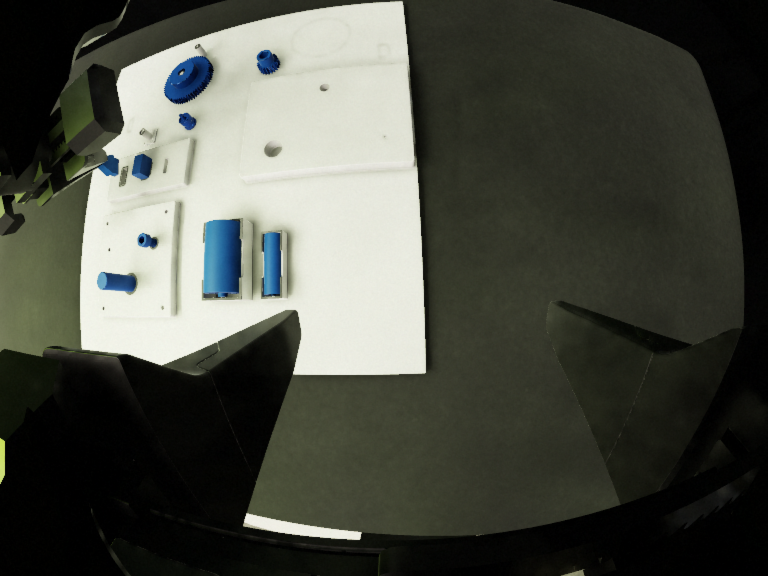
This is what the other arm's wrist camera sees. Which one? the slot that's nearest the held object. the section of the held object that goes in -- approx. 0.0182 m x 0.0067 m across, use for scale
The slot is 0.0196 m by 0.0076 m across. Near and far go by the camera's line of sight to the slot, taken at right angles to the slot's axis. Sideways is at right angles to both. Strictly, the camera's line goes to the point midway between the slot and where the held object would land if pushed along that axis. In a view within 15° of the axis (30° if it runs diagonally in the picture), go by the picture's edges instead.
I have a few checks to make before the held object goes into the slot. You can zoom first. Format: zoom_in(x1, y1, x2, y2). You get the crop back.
zoom_in(80, 110, 180, 210)
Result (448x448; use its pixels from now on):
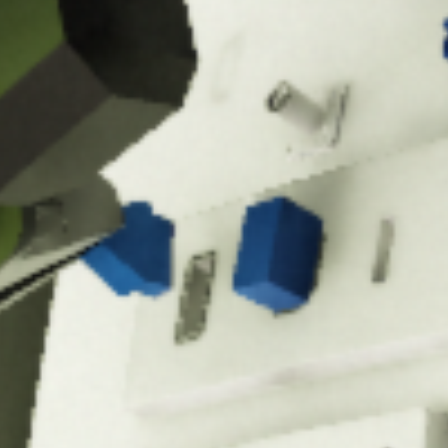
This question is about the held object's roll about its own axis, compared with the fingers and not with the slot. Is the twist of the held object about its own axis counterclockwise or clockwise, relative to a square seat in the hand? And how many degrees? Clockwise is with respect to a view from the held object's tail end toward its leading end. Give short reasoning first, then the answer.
Across its leading end, its midline runs from (164, 294) to (165, 226)
Square in the fingers, that would run from (167, 292) to (162, 228)
So it's rolled about 7° clockwise
So: clockwise, 7°
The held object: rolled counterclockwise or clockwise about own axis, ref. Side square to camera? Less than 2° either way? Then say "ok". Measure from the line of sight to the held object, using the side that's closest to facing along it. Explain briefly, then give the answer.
Across its leading end, its midline runs from (164, 294) to (165, 226)
Square to the camera, that would run from (150, 296) to (179, 224)
So it's rolled about 34° counterclockwise
So: counterclockwise
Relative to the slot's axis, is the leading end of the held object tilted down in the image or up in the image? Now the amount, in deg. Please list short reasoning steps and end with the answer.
Leading end at (164, 260)
20 mm back along its center line: (107, 238)
If it were straight, that would be at (109, 232)
The difference has a component of 6.3 px down in the image
At about 4.45 px/mm, that's 6.3 / 4.45 = 1.4 mm
Its tail end leans asin(1.4 / 20) = 4° that way, so its leading end points up in the image
So: up, 4°
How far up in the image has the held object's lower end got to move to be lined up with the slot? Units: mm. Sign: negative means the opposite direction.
-4.7
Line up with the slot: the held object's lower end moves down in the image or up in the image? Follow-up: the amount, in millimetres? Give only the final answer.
down, 4.7 mm
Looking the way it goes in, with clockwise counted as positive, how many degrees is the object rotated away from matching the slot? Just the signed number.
-10
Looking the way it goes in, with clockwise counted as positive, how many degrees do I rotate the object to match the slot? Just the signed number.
+10
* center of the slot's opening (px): (195, 297)
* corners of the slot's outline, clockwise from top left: (191, 263), (211, 257), (199, 331), (179, 337)
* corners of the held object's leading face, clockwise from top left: (156, 231), (174, 221), (173, 289), (155, 299)
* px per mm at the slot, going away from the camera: 2.3
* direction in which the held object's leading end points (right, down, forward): [0.07, -0.02, 1.00]
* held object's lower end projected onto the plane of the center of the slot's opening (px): (202, 278)
